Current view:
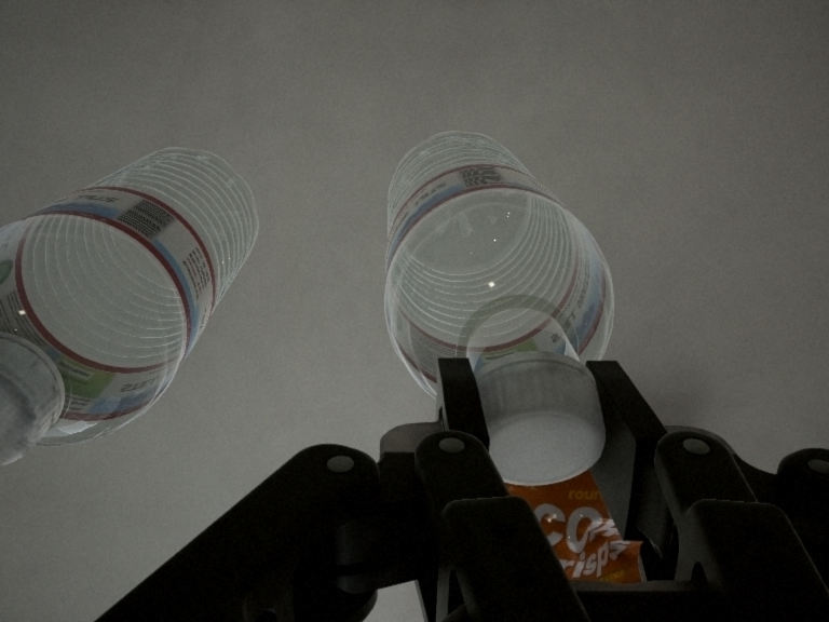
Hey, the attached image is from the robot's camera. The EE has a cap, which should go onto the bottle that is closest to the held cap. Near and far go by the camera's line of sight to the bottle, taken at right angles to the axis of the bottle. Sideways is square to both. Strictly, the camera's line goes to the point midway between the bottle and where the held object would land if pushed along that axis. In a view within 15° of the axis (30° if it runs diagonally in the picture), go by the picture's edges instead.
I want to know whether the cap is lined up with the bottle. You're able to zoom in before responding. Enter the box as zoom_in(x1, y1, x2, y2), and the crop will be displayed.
zoom_in(380, 250, 670, 540)
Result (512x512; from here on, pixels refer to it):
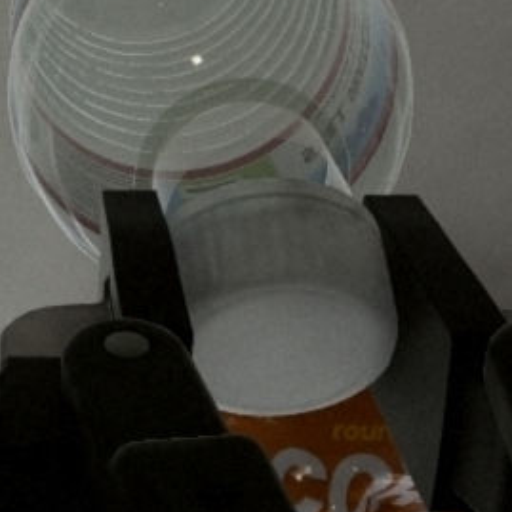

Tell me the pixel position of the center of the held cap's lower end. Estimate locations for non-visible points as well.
(264, 255)

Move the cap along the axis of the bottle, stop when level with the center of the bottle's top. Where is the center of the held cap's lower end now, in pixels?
(239, 187)

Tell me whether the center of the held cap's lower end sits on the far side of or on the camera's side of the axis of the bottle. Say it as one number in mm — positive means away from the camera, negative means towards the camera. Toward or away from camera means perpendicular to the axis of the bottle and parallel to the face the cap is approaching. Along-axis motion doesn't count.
0

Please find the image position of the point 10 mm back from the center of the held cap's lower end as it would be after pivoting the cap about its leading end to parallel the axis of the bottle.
(279, 294)

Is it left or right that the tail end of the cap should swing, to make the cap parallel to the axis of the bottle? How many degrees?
10° right

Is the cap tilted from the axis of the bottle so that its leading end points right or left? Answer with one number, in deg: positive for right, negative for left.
10

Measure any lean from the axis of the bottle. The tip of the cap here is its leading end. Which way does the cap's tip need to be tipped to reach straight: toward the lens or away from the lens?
Away from the lens, by 23°.

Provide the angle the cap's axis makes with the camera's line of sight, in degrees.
52
